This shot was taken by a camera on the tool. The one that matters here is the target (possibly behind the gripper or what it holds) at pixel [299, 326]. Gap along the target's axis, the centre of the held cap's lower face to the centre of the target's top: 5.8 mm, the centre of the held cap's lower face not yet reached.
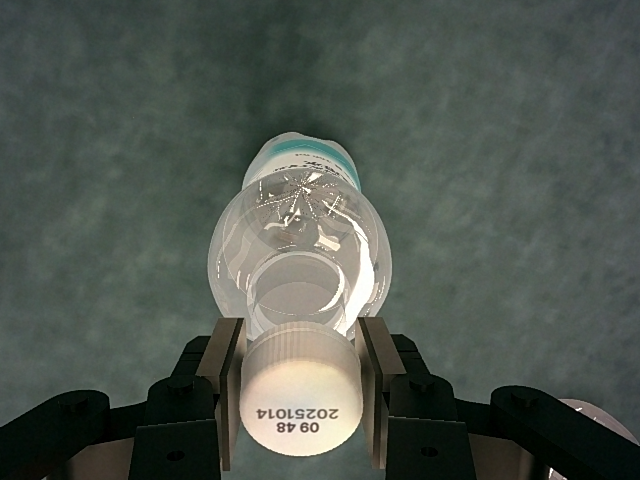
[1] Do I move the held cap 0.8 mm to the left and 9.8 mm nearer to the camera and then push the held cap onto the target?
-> No. Tilt the held cap's back end 6° nearer to the camera, pivoting on its leading end. Then make that move, and push it straight on.
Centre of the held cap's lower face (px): (301, 371)
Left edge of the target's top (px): (250, 326)
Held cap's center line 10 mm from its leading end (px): (301, 397)
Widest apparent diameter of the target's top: 96 px
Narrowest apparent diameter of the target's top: 86 px
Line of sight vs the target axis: 27°
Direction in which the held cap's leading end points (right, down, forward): [-0.03, -0.42, 0.91]
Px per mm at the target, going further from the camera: 3.5
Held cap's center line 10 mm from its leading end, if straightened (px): (301, 393)
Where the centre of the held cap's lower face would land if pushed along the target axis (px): (301, 360)
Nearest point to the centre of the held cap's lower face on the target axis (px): (298, 337)
